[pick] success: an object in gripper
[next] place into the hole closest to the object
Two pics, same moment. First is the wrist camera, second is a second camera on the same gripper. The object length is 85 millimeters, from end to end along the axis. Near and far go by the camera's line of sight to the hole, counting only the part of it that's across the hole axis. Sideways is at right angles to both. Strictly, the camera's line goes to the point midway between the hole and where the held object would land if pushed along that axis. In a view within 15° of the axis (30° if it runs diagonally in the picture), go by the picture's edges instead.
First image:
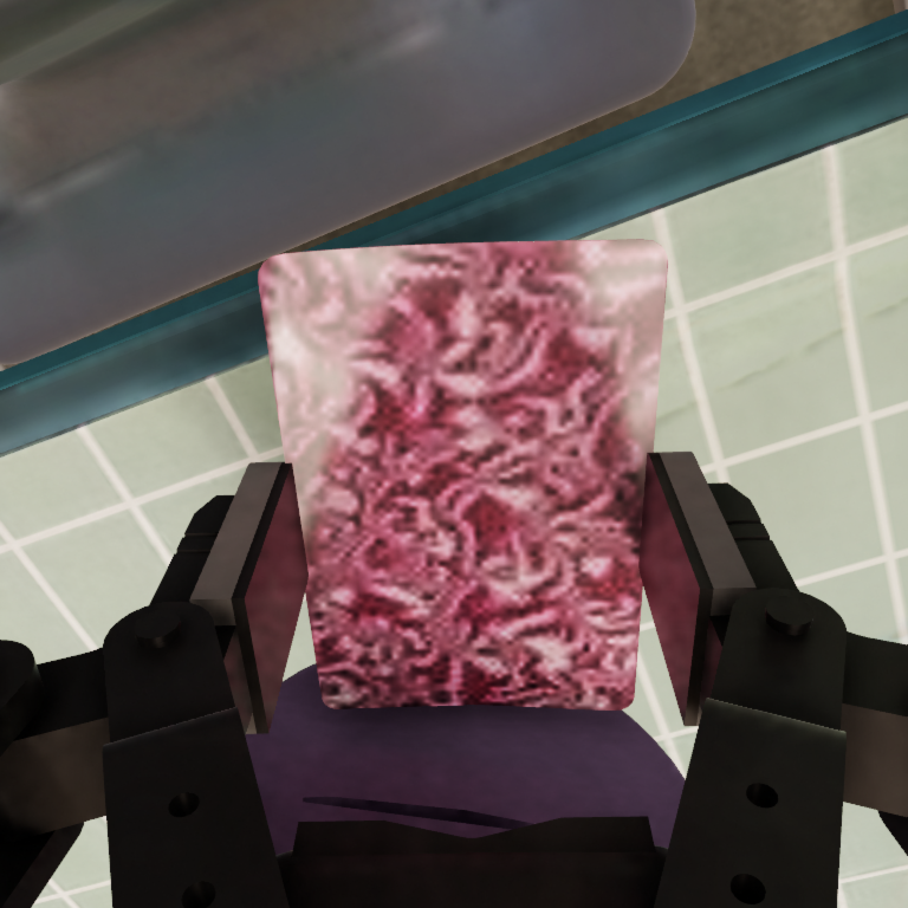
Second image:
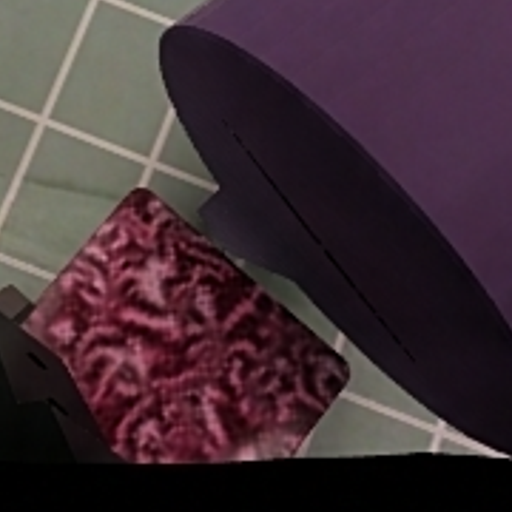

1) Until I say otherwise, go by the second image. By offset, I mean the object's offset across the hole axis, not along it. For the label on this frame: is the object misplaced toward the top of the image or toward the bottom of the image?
Top

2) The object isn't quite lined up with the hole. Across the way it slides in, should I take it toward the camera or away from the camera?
toward

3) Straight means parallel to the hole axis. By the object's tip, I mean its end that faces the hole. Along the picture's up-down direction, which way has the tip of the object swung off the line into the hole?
Upward

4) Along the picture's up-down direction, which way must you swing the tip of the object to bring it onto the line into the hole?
Downward
